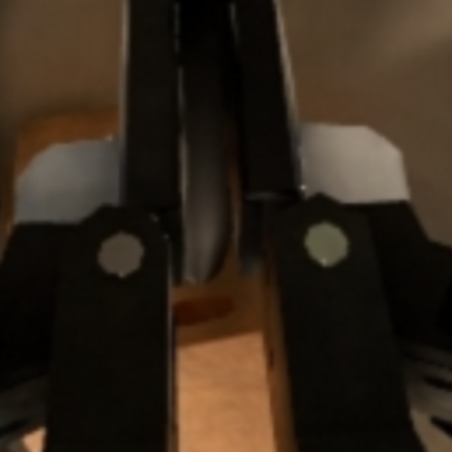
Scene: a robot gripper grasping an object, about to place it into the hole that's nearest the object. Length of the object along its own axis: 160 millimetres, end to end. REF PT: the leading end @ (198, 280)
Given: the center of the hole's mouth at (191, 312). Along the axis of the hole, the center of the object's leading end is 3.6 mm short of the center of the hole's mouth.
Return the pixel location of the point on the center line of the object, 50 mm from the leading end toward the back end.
(197, 71)
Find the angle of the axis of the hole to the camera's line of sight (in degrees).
36.2°
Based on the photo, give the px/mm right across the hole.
5.8
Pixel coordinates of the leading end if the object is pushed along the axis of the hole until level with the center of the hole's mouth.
(203, 292)
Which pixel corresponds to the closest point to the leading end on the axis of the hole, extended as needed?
(186, 299)
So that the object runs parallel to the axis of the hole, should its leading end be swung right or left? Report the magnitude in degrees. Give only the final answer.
Right, 12.0°
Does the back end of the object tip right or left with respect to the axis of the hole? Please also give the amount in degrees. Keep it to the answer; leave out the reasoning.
Right, 12.0°
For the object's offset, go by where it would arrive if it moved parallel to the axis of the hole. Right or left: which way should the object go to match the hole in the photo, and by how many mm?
Left, 3 mm
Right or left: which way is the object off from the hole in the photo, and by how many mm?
Right, 3 mm
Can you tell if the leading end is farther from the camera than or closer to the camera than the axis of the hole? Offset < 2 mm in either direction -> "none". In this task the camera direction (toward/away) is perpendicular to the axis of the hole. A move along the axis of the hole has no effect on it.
Farther
